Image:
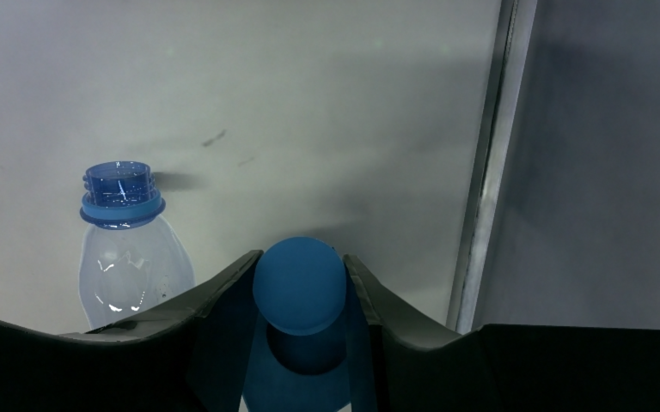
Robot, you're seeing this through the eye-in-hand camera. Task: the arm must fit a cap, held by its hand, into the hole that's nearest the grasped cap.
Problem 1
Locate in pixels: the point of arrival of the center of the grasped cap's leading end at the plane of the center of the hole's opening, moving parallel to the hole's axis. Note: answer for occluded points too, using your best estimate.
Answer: [298, 311]
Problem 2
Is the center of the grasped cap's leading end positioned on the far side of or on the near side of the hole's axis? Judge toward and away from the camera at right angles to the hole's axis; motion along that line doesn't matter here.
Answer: far side
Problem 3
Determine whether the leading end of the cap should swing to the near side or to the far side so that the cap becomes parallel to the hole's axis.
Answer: near side
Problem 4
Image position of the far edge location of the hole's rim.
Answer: [319, 286]
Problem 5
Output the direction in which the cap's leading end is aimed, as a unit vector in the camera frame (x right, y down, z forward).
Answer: [0.02, 0.44, 0.90]
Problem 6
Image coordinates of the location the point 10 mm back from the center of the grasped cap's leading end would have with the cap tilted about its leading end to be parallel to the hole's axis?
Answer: [304, 278]
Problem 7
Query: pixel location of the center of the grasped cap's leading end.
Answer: [302, 288]
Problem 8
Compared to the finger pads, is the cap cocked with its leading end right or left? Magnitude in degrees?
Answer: right, 2 degrees
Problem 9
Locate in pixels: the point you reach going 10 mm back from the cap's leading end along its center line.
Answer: [299, 281]
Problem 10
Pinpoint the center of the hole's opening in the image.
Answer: [310, 327]
